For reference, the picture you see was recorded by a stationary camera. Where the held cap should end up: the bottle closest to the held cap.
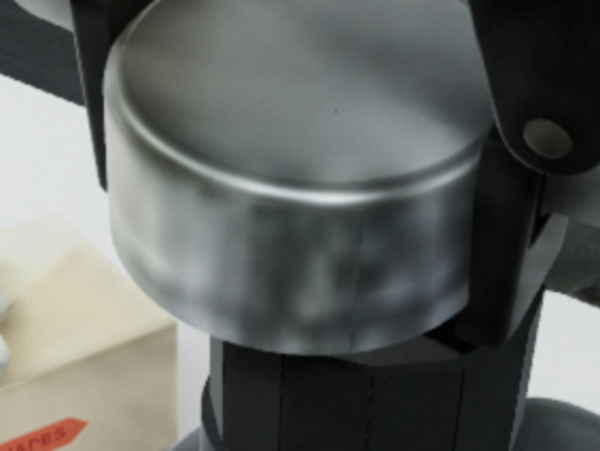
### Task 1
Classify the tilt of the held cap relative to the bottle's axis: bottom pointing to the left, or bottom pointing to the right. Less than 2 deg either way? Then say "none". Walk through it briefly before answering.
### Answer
Bottom at (305, 216)
20 mm back along its center line: (314, 89)
If it were straight, that would be at (312, 74)
The difference has a component of 3.2 px to the right
At about 8.36 px/mm, that's 3.2 / 8.36 = 0.4 mm
Its upper end leans asin(0.4 / 20) = 1° that way, so its bottom points to the left
=> none

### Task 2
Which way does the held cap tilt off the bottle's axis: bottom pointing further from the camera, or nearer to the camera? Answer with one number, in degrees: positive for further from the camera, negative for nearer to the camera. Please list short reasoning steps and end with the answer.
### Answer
If it were straight, the held cap would be seen about 58° from end-on
It's seen about 49° from end-on
Its upper end leans 58 - 49 = 9° nearer to the camera, so its bottom points further from the camera
=> 9

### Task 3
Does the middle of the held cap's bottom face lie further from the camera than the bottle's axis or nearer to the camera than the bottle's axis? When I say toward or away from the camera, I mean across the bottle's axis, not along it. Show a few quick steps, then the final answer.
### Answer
Bottom at (305, 216), bottle at (378, 273)
Gap along the axis ≈ 8.8 mm
Pushed straight on, it lands at (302, 273)
Its miss has a component of 4.6 px nearer to the camera
Scale that way ≈ 4.22 px/mm
Offset = 4.6 / 4.22 = 1.1 mm
=> nearer

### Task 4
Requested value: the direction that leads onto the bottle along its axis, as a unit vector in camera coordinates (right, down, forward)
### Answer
[-0.03, 0.81, 0.59]

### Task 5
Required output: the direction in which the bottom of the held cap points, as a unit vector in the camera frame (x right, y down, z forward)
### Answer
[-0.04, 0.70, 0.71]
